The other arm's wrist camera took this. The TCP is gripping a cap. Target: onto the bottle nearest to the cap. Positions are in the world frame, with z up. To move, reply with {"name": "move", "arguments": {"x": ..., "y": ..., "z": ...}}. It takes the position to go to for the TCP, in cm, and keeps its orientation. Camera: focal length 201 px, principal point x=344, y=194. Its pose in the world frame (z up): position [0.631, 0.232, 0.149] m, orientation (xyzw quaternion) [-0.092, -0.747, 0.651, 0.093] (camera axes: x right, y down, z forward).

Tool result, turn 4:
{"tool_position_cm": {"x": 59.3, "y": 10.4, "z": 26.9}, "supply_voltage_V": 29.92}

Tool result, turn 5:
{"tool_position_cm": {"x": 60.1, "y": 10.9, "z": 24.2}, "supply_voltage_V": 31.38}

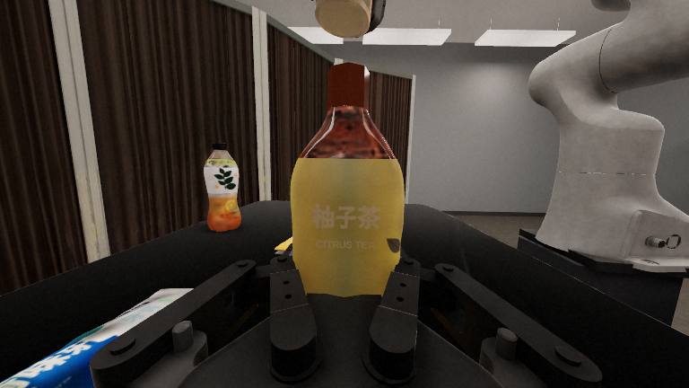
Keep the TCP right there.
{"name": "move", "arguments": {"x": 60.1, "y": 10.9, "z": 24.2}}

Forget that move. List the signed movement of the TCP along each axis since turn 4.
{"x": 0.8, "y": 0.5, "z": -2.7}
